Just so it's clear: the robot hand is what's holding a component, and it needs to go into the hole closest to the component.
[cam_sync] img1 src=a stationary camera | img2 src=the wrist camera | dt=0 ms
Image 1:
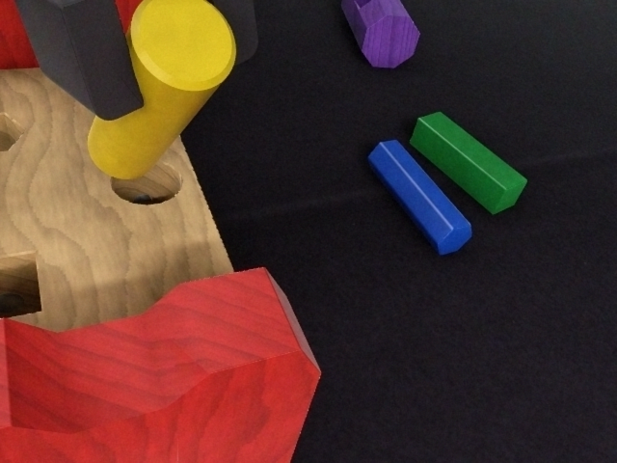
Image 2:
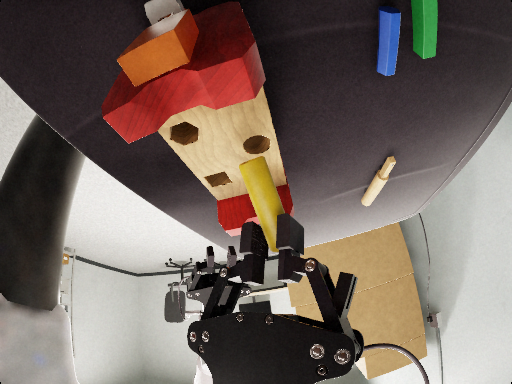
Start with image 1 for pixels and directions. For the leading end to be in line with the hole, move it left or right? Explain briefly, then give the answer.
Leading end at (123, 147), hole at (146, 180)
Gap along the axis ≈ 10.2 mm
Pushed straight in, it lands at (125, 181)
Its miss has a component of 21.0 px left
Scale that way ≈ 4.33 px/mm
Offset = 21.0 / 4.33 = 4.8 mm
Final answer: right

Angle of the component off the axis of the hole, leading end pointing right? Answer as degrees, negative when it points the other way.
-11

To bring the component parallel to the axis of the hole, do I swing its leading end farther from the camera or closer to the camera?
closer
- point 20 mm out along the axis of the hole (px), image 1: (144, 111)
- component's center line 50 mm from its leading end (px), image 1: (180, 49)
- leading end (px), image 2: (250, 160)
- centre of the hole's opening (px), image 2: (256, 145)
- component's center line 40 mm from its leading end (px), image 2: (275, 225)
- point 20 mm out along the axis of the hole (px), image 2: (262, 173)
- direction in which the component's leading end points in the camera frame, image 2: [-0.35, -0.93, -0.10]
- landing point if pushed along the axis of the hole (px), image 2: (248, 146)

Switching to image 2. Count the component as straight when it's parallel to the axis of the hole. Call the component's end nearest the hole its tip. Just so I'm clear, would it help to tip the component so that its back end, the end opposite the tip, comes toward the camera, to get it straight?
Yes
